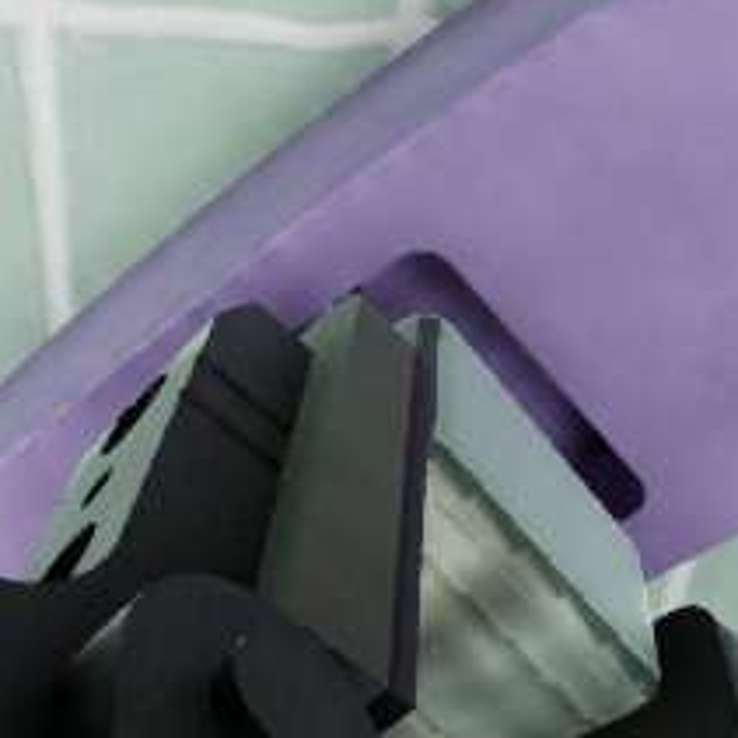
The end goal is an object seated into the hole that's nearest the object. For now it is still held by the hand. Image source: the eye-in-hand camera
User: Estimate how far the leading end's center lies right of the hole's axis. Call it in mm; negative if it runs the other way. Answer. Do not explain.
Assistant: 0.3

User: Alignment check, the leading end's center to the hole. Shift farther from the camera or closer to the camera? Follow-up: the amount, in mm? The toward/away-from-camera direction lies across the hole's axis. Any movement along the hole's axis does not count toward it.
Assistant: Closer, 2.0 mm

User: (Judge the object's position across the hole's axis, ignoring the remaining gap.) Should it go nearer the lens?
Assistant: Yes

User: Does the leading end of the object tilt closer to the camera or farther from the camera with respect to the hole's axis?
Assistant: Farther

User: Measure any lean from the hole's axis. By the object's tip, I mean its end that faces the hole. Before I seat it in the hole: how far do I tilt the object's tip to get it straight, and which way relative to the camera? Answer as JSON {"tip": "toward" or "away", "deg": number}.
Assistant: {"tip": "toward", "deg": 3}

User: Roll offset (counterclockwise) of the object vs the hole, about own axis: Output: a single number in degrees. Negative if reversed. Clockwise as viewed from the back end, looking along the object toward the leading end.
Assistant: -2

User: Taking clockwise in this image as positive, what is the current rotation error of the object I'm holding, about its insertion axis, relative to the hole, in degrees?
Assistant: +2°

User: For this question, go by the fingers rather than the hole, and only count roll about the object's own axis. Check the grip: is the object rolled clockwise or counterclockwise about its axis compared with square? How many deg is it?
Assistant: Clockwise, 8°

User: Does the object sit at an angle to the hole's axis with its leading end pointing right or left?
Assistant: Left

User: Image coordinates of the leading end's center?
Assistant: (437, 494)

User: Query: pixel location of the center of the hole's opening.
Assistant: (439, 446)

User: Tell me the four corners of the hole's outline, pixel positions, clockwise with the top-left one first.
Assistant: (212, 390), (427, 236), (659, 501), (451, 613)

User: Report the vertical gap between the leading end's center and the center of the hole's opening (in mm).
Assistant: 4.0 mm

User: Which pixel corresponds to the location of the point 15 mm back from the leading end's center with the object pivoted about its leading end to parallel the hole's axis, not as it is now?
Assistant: (423, 621)

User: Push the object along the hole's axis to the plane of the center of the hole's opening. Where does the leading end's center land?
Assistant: (440, 465)
